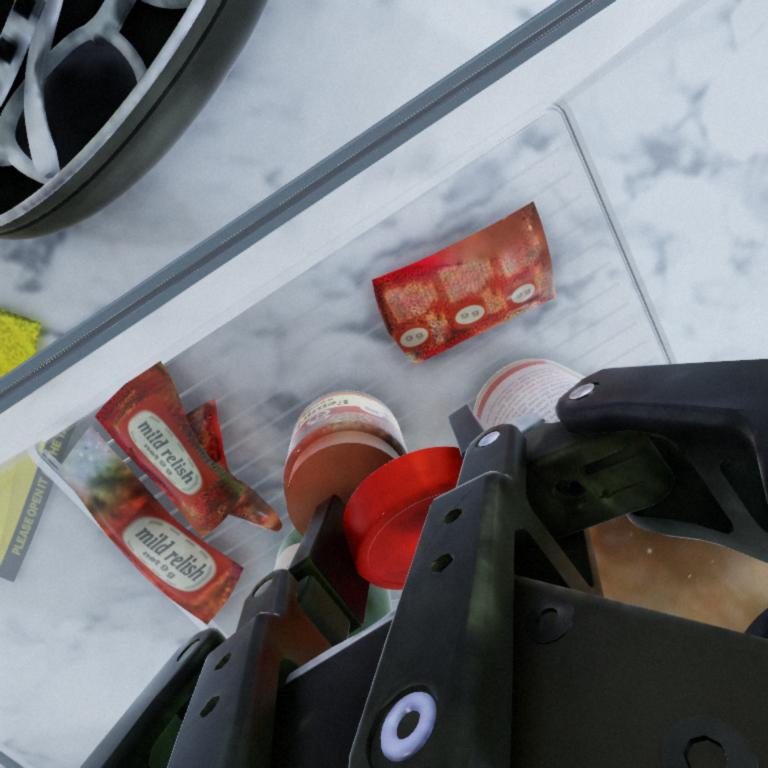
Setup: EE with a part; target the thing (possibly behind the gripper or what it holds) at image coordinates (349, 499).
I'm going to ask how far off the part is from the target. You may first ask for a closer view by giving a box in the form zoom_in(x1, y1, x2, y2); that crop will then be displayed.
zoom_in(190, 240, 640, 690)
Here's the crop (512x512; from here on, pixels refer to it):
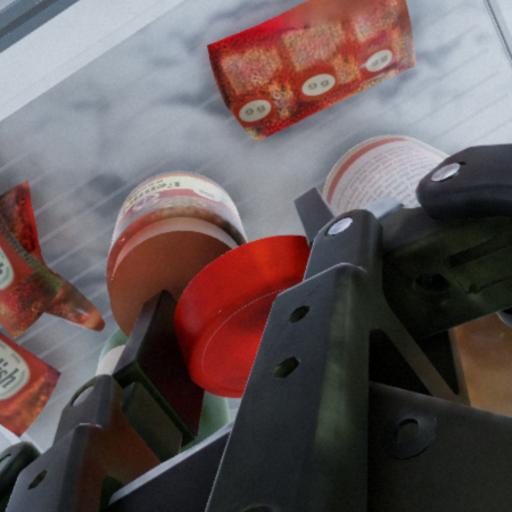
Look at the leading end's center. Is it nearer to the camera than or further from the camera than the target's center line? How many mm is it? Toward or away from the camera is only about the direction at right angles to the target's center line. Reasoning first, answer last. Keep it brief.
Leading end at (259,300), target at (181,295)
Gap along the axis ≈ 15.0 mm
Pushed straight on, it lands at (250,272)
Its miss has a component of 10.5 px nearer to the camera
Scale that way ≈ 3.18 px/mm
Offset = 10.5 / 3.18 = 3.3 mm
So: 3.3 mm nearer
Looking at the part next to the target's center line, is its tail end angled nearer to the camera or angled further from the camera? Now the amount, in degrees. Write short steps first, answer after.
If it were straight, the part would be seen about 33° from end-on
It's seen about 55° from end-on
Its tail end leans 55 - 33 = 22° further from the camera, so its leading end points nearer to the camera
So: 22 degrees further
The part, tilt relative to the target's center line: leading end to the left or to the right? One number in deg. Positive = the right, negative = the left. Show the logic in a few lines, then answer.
Leading end at (259,300)
10 mm back along its center line: (275,332)
If it were straight, that would be at (267,323)
The difference has a component of 6.8 px to the right
At about 4.23 px/mm, that's 6.8 / 4.23 = 1.6 mm
Its tail end leans asin(1.6 / 10) = 9° that way, so its leading end points to the left
So: -9
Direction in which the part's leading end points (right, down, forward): [-0.30, -0.56, 0.77]
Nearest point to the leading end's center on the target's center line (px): (182,326)
